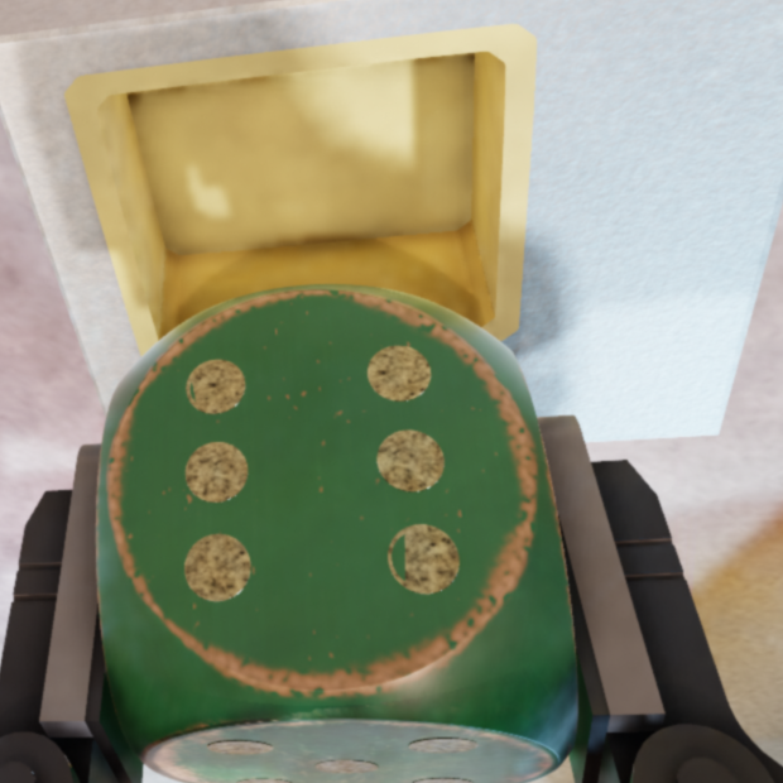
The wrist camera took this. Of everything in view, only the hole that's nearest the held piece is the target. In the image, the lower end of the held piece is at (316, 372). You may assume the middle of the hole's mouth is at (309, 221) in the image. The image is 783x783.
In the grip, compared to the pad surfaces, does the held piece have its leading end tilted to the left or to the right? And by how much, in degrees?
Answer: 0°
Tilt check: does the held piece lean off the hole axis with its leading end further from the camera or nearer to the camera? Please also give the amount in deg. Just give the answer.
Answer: 10° nearer
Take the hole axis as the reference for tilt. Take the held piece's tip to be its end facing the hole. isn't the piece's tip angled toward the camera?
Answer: yes
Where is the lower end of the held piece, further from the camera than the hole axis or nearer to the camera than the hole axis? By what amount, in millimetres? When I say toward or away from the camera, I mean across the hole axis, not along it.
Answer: 17.0 mm further
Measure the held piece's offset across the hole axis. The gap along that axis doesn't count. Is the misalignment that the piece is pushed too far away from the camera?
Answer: Yes
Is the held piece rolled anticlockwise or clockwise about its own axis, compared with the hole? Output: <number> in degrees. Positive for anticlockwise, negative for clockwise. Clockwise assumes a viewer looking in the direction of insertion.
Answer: +1
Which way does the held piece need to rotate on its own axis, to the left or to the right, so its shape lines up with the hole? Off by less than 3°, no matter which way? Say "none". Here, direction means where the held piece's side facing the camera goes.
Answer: none
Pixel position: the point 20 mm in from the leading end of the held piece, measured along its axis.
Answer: (326, 510)
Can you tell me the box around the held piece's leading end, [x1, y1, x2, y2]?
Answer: [144, 276, 494, 446]
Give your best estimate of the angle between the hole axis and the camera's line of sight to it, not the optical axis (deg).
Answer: 44
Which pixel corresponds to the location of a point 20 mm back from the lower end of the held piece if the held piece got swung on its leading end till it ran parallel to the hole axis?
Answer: (326, 497)
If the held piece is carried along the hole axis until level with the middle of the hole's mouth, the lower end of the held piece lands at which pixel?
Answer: (311, 303)
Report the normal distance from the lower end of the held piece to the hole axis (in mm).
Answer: 17.0
